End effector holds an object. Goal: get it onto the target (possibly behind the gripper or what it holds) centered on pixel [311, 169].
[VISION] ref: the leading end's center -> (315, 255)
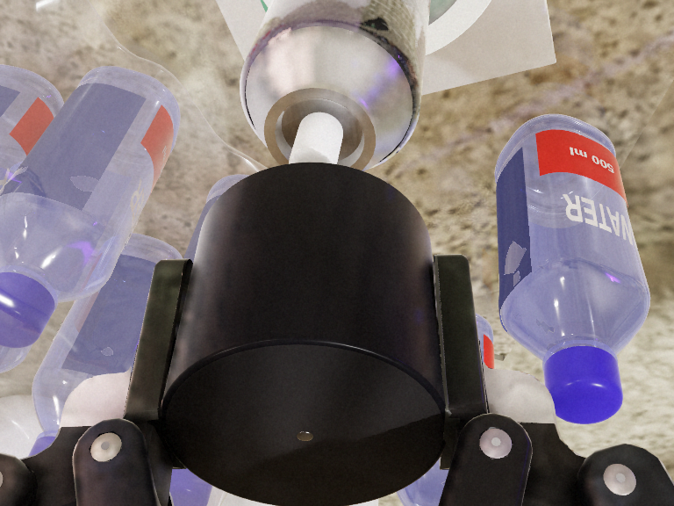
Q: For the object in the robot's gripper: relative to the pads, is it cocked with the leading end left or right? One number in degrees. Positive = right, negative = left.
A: 0
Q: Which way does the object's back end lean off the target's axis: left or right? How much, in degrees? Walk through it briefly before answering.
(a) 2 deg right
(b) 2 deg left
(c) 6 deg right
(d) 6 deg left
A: Leading end at (315, 255)
30 mm back along its center line: (308, 361)
If it were straight, that would be at (292, 361)
The difference has a component of 15.8 px right
At about 5.17 px/mm, that's 15.8 / 5.17 = 3.1 mm
Its back end leans asin(3.1 / 30) = 6° that way, so its leading end points left
Answer: c
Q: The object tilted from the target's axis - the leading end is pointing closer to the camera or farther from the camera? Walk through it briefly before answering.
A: If it were straight, the object would be seen about 44° from end-on
It's seen about 43° from end-on
Its back end leans 44 - 43 = 1° closer to the camera, so its leading end points farther from the camera
Answer: Farther
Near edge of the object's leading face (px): (338, 163)
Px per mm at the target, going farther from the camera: 3.2
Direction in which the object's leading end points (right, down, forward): [0.02, -0.67, 0.74]
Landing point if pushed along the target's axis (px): (333, 172)
